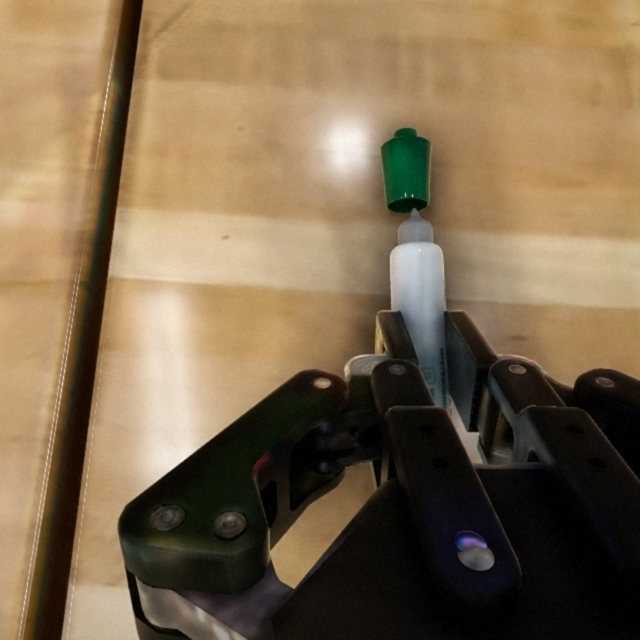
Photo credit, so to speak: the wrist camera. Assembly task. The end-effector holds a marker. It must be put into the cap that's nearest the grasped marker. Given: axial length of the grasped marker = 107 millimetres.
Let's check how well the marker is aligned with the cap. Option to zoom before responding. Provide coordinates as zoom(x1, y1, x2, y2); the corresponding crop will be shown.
zoom(310, 170, 490, 350)
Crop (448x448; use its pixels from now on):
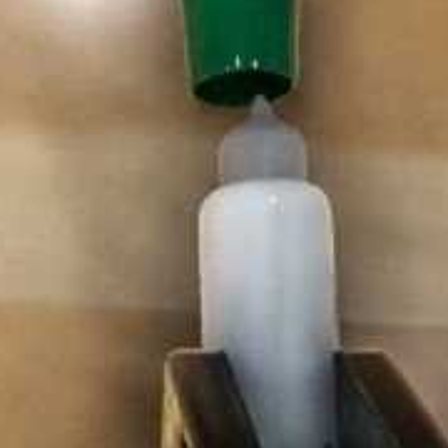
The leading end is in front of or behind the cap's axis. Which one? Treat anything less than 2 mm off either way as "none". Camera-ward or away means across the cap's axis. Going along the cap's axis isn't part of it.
In front
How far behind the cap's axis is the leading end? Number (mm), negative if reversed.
-3.3
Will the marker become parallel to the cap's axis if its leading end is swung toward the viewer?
Yes
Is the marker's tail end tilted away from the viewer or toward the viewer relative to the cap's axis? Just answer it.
Toward
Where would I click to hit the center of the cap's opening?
(242, 88)
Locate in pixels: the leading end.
(259, 96)
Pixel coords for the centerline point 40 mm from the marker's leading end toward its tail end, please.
(271, 377)
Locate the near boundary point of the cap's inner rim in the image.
(241, 70)
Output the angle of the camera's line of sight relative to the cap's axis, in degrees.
69°
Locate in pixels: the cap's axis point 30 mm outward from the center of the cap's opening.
(248, 295)
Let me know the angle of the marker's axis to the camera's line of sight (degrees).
65°
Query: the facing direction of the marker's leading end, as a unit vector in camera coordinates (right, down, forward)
[0.00, -0.97, 0.22]
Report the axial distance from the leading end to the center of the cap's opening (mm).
2.6 mm
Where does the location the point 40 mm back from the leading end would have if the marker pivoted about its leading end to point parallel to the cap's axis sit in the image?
(268, 381)
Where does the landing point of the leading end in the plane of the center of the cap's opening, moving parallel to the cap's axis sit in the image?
(258, 78)
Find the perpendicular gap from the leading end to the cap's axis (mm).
4.0 mm
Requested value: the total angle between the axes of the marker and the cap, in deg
4°
